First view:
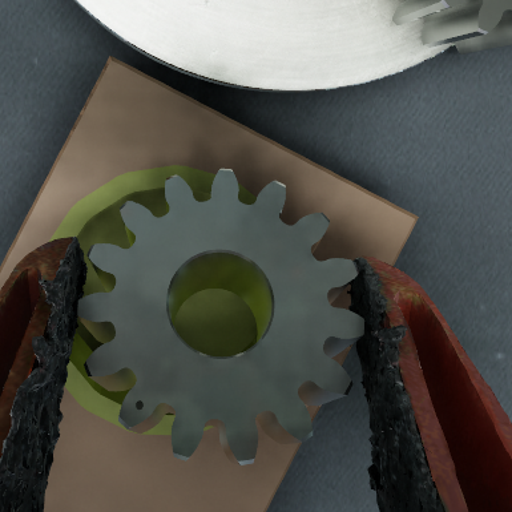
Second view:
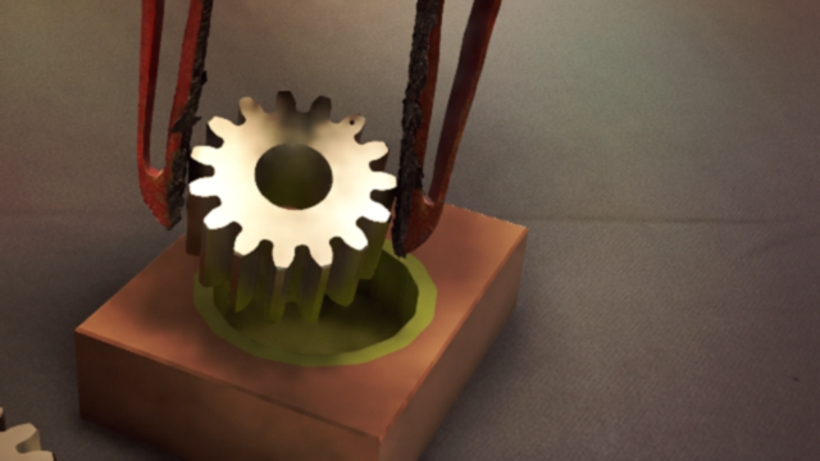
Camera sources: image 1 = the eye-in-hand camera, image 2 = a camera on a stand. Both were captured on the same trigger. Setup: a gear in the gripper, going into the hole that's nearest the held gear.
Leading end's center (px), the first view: (215, 330)
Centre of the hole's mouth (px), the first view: (170, 301)
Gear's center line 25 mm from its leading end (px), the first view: (220, 302)
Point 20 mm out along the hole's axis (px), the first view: (174, 335)
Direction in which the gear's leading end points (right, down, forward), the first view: [0.02, 0.44, 0.90]
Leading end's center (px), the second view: (283, 236)
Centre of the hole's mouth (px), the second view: (315, 289)
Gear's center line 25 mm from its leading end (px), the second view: (293, 176)
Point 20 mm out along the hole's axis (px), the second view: (320, 212)
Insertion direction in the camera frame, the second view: [-0.09, 0.83, 0.54]
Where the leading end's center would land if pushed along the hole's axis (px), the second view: (281, 283)
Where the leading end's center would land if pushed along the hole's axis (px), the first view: (209, 310)
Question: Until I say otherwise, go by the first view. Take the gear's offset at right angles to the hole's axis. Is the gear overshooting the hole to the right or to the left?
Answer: right
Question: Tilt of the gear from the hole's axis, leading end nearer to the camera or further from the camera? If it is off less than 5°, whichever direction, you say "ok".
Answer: Further
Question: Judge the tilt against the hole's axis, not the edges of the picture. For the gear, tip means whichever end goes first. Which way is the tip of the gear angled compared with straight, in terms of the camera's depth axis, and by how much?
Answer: Away from the camera, 28°
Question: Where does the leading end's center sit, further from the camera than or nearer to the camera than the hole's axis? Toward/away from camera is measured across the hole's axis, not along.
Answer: Further
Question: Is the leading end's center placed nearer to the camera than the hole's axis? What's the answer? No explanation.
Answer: No
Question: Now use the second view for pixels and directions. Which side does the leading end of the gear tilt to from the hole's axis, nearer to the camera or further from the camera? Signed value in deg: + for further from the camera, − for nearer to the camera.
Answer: 27
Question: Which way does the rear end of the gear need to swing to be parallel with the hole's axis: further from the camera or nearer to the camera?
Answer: Further
